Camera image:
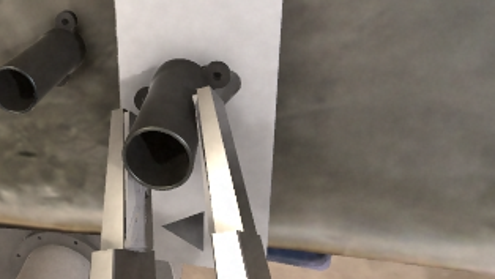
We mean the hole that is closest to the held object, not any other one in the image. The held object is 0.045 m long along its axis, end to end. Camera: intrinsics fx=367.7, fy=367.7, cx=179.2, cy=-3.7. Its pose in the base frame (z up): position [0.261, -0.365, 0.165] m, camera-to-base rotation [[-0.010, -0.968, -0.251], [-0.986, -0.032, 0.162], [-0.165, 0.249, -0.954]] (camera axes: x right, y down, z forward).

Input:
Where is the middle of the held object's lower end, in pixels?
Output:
(181, 85)

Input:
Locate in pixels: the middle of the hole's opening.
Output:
(189, 96)

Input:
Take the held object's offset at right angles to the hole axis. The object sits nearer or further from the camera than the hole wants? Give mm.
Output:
Nearer, 4.0 mm.

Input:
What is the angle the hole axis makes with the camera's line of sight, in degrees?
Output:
31

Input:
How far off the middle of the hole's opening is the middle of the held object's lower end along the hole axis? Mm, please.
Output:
0.5 mm

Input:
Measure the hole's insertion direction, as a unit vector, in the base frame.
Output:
[0.00, 0.00, -1.00]

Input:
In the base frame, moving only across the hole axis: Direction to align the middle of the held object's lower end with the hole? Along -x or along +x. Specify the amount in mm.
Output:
5.0 mm -x

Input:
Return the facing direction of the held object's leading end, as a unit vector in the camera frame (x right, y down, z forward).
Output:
[0.17, -0.25, 0.95]

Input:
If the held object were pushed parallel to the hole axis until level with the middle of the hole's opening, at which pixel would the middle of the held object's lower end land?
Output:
(182, 85)

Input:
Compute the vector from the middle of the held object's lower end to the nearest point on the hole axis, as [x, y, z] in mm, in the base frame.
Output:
[-5.0, -2.9, 0.0]
